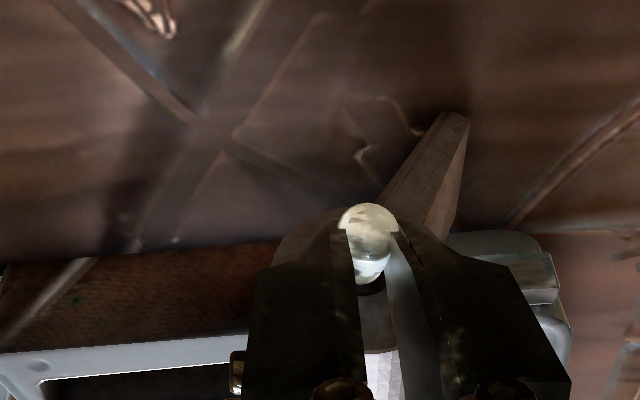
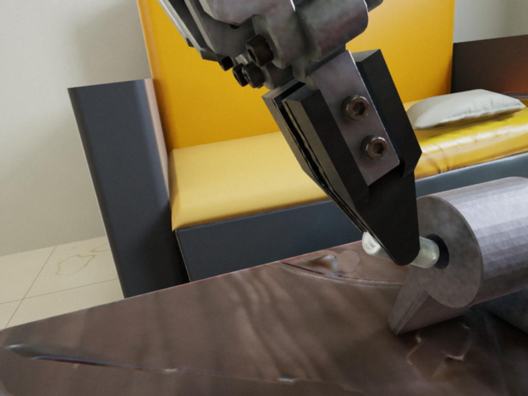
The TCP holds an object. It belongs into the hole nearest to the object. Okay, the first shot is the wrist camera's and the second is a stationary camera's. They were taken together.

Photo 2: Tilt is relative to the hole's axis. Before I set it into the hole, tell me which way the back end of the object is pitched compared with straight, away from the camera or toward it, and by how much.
Toward the camera by 15.5°

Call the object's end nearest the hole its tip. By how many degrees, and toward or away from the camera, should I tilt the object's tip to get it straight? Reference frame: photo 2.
15.5 degrees, toward the camera.

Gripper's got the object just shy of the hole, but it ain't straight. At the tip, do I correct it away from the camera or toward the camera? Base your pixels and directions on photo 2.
Toward

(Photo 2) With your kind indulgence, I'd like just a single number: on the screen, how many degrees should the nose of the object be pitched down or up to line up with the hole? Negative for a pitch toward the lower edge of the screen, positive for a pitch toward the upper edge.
+23.4°

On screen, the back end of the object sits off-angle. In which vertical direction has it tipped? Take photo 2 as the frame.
Up

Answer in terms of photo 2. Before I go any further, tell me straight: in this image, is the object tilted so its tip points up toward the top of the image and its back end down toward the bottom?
No
